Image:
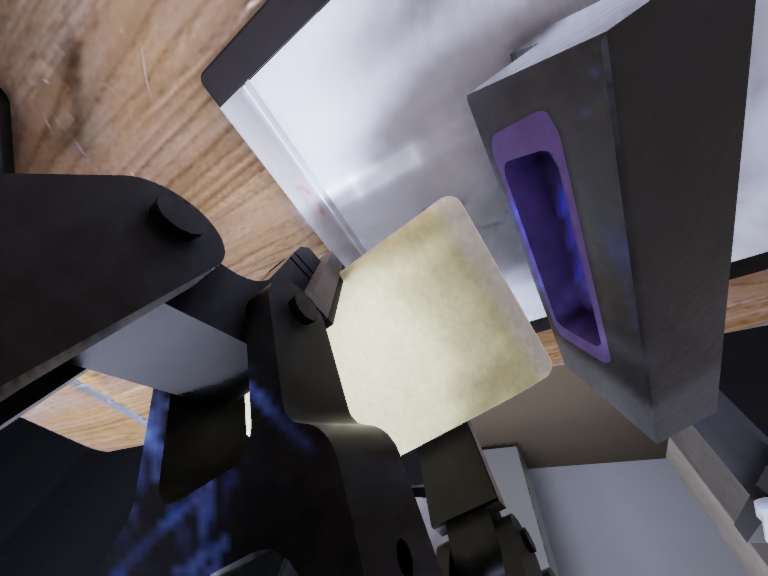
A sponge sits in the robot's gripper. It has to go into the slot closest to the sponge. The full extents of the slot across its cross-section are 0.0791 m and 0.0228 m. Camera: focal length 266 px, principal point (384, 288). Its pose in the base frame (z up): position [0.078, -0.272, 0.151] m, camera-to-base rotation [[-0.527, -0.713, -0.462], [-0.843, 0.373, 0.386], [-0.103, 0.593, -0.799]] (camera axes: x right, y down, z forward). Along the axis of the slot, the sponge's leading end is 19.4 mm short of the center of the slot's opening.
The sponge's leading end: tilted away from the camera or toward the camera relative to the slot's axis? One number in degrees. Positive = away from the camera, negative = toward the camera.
-4

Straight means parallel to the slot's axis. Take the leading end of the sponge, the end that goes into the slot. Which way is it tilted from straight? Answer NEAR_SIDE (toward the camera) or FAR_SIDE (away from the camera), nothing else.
NEAR_SIDE

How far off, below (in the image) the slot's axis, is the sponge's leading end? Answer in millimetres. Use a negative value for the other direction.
-1.9

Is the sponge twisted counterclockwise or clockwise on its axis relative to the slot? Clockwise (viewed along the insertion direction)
Counterclockwise

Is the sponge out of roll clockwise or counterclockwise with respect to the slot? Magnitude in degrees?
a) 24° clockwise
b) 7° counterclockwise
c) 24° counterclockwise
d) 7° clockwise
b

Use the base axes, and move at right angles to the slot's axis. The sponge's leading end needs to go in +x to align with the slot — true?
No

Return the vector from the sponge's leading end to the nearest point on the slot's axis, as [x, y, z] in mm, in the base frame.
[-5.4, 1.1, -2.9]

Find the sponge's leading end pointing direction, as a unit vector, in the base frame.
[0.05, -0.96, -0.29]

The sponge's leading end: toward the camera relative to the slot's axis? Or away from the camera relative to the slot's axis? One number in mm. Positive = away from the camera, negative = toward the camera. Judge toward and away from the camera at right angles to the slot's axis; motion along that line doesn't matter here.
-6.0

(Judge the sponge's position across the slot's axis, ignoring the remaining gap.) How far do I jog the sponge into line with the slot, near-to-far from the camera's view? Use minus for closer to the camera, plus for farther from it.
+6.0 mm
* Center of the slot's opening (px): (555, 263)
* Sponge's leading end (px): (506, 288)
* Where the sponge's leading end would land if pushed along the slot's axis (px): (559, 254)
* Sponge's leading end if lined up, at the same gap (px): (505, 295)
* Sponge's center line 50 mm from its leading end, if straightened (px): (377, 370)
